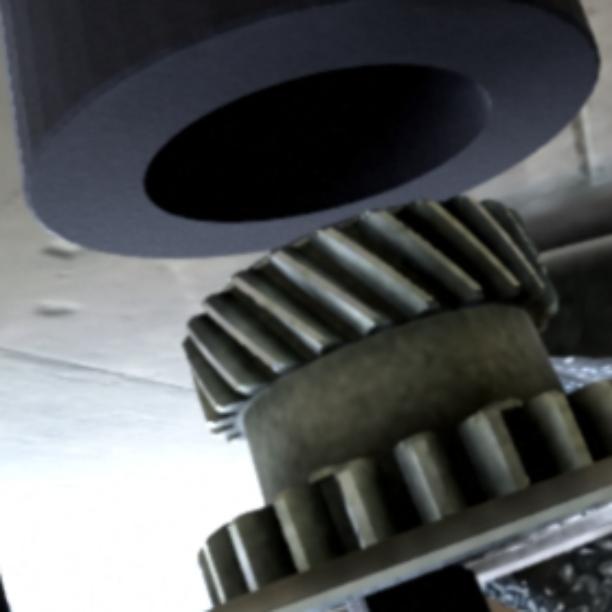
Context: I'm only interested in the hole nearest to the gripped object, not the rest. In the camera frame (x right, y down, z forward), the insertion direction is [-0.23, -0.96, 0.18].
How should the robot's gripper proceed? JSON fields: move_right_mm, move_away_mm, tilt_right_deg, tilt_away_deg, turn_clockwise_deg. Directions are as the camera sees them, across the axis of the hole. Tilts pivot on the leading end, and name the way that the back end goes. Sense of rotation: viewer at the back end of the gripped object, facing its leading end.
{"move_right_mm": 0.1, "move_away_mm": -0.2, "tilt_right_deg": -6, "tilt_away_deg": 5, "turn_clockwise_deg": 0}

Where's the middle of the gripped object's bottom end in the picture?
[350, 278]

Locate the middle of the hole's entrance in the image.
[319, 153]

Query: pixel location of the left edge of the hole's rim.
[149, 199]

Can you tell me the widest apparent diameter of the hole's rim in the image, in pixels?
357 px

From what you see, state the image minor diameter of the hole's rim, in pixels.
135 px

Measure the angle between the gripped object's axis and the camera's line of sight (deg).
71°

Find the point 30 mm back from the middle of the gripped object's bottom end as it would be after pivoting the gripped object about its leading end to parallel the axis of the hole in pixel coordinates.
[407, 501]

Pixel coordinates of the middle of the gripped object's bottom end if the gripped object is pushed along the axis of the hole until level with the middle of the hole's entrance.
[318, 154]

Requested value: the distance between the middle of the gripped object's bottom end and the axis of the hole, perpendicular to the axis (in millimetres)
0 mm
